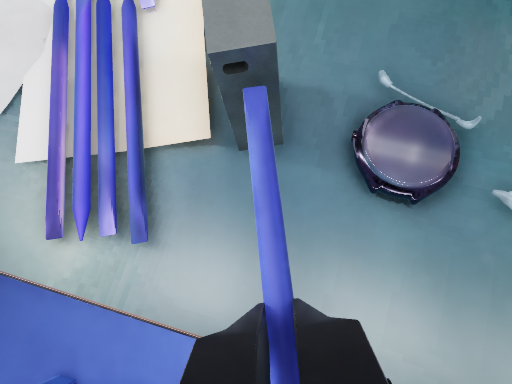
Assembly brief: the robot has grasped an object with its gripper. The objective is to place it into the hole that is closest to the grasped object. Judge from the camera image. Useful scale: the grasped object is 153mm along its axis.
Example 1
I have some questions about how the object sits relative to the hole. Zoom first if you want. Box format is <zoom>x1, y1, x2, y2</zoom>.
<zoom>200, 40, 330, 170</zoom>
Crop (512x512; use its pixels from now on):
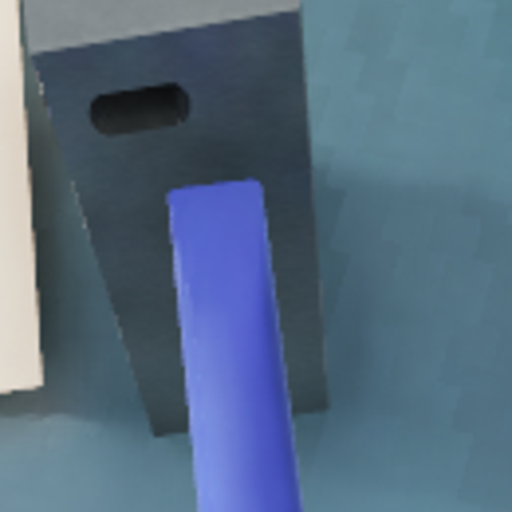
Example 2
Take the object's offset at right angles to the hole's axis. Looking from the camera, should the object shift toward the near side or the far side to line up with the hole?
Near side
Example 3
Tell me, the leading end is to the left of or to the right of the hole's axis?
Right
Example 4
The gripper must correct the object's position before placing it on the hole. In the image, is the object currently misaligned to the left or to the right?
To the right
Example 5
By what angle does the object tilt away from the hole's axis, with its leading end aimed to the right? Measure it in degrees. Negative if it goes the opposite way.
1
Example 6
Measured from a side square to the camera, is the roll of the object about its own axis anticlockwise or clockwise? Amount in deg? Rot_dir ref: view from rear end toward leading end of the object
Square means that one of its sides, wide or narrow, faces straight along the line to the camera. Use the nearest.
Anticlockwise, 1°
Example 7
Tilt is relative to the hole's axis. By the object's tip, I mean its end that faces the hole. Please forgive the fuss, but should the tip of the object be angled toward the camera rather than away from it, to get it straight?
Yes
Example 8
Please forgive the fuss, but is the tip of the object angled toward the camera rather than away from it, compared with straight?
No
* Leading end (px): (214, 186)
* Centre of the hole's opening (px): (140, 110)
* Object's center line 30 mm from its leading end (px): (247, 476)
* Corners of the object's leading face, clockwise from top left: (166, 187), (260, 175), (261, 185), (168, 196)
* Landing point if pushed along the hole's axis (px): (203, 116)
